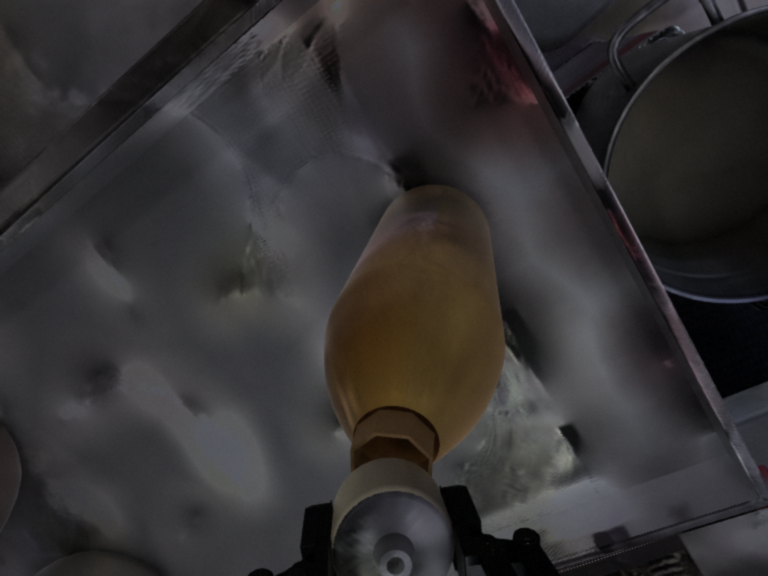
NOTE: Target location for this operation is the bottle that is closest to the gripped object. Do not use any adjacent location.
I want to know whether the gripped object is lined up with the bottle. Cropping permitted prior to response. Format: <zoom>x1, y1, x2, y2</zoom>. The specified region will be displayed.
<zoom>310, 336, 550, 576</zoom>
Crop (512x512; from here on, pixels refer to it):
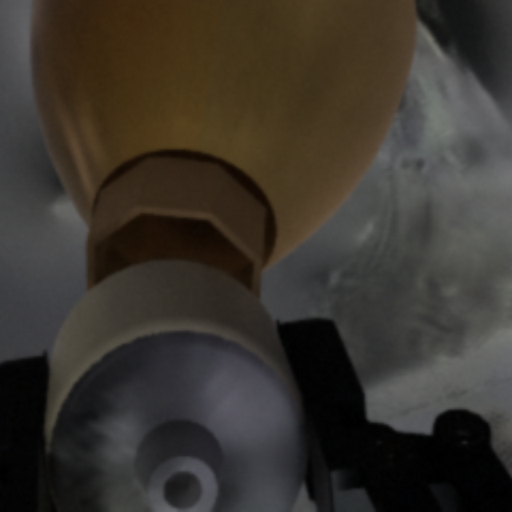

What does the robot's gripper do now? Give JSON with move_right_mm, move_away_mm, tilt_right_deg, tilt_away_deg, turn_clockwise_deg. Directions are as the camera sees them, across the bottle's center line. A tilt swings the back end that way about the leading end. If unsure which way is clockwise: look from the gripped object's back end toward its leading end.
{"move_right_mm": -1.6, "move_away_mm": -5.7, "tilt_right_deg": -7, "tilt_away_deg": 22, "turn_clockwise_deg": 0}

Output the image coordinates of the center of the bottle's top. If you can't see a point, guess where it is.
(172, 279)

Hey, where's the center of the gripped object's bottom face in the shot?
(167, 372)

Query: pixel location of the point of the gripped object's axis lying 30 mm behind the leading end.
(180, 484)

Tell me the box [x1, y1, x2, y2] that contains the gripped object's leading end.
[50, 257, 283, 486]

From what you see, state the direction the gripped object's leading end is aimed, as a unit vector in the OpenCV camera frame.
[-0.05, -0.03, 1.00]

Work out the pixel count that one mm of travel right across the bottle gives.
6.0

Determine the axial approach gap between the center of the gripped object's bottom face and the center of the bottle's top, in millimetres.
13.8 mm

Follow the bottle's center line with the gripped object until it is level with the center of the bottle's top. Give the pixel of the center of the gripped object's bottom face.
(177, 307)

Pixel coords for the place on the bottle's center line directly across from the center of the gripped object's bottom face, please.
(162, 343)
